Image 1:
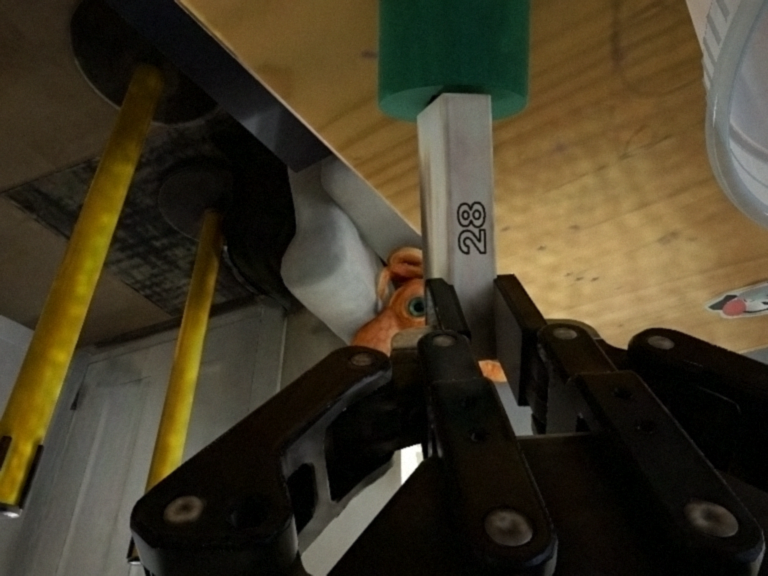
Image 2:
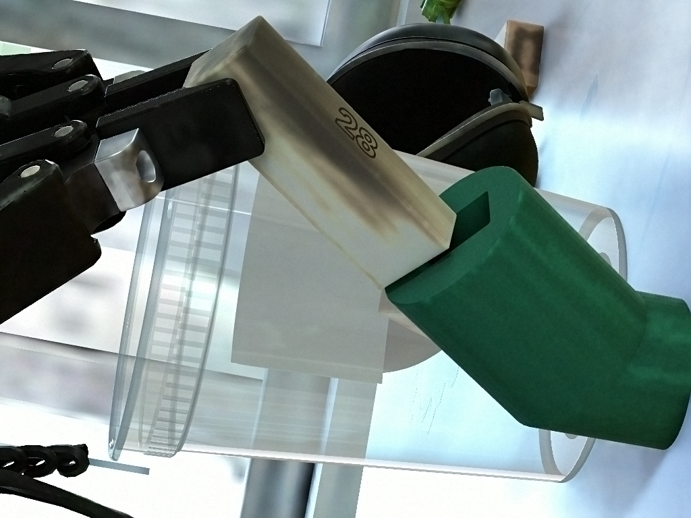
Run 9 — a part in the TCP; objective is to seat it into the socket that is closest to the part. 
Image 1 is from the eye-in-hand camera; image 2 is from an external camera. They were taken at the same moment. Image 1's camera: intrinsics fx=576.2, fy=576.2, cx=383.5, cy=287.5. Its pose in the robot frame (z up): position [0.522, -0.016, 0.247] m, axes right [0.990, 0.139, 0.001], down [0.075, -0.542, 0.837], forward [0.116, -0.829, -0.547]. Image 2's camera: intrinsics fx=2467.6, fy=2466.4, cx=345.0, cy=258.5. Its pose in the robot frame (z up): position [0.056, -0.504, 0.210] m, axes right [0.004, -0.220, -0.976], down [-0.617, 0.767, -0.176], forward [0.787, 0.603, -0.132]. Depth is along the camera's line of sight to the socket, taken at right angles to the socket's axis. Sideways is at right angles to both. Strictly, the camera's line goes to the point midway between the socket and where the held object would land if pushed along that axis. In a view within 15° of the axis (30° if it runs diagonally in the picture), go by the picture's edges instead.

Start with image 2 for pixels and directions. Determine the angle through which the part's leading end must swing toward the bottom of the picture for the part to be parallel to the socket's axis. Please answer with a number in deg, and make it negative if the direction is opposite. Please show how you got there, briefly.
Leading end at [418, 253]
50 mm back along its center line: [288, 122]
If it were straight, that would be at [287, 127]
The difference has a component of 3.8 px toward the top of the picture
At about 4.0 px/mm, that's 3.8 / 4.0 = 1.0 mm
Its tail end leans asin(1.0 / 50) = 1° that way, so its leading end points toward the bottom of the picture
Answer: -1
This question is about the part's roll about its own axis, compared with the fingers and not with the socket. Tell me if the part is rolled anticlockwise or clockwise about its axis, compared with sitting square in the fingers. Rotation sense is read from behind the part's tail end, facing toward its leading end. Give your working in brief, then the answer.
Across its leading end, its midline runs from [383, 275] to [454, 231]
Square in the fingers, that would run from [383, 280] to [455, 225]
So it's rolled about 12° clockwise
Answer: clockwise
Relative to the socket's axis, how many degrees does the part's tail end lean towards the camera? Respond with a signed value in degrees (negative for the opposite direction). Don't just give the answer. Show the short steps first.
Leading end at [418, 253]
50 mm back along its center line: [288, 122]
If it were straight, that would be at [287, 127]
The difference has a component of 3.7 px further from the camera
At about 1.41 px/mm, that's 3.7 / 1.41 = 2.6 mm
Its tail end leans asin(2.6 / 50) = 3° that way, so its leading end points nearer to the camera
Answer: -3
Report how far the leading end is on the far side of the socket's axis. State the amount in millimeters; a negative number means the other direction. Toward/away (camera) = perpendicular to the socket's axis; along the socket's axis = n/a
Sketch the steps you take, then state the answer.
Image 2: leading end at [418, 253], socket at [451, 234]
Image 1: leading end at [451, 104], socket at [451, 107]
Let g be the gap along the axis, d the offset away from image 2's camera, and s the offset downward in image 2
s ≈ 9.4 mm
In image 2 it looks 2.5 mm out along the axis: 0.91 g + 0.43 d = 2.5
In image 1 it looks 0.0 mm across the axis (right is positive): 0.98 d - 0.21 s = 0.0
Solving: g = 1.8 mm, d = 2.0 mm
Answer: 2.0
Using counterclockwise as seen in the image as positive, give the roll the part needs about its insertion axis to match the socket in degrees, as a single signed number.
11
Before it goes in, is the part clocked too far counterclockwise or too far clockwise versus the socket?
clockwise
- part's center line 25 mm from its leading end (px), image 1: [454, 189]
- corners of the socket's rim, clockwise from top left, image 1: [432, 94], [485, 96], [468, 118], [422, 117]
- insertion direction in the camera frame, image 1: [0.01, -1.00, -0.04]
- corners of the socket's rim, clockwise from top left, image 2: [413, 245], [487, 190], [490, 222], [414, 278]
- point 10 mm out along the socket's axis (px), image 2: [425, 209]
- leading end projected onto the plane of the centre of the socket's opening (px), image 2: [423, 258]
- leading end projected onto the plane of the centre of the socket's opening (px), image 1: [451, 98]
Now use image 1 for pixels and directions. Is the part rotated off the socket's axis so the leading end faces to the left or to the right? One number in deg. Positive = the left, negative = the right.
3
